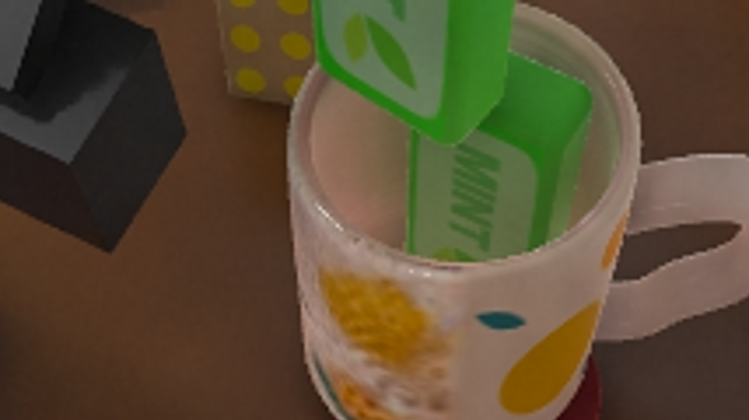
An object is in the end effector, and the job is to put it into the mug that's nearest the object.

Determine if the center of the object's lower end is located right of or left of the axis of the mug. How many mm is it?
15.5 mm left
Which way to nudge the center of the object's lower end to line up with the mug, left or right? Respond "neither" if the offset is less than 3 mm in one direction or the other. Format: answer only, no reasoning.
Right
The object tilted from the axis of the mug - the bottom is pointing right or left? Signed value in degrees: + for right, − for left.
0
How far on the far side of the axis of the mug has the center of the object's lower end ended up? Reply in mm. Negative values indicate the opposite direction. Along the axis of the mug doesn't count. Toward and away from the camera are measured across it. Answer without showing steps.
7.2
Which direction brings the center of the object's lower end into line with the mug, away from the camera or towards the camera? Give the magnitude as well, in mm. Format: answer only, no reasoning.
7.2 mm towards
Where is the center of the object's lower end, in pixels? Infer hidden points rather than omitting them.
x=408, y=87
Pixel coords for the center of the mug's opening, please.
x=465, y=127
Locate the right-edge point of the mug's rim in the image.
x=625, y=133
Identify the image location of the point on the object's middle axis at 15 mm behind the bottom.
x=409, y=40
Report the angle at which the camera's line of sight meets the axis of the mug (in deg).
44
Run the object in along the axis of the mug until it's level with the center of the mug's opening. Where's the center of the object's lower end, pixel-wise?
x=408, y=103
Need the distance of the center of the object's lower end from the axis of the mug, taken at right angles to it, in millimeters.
17.1
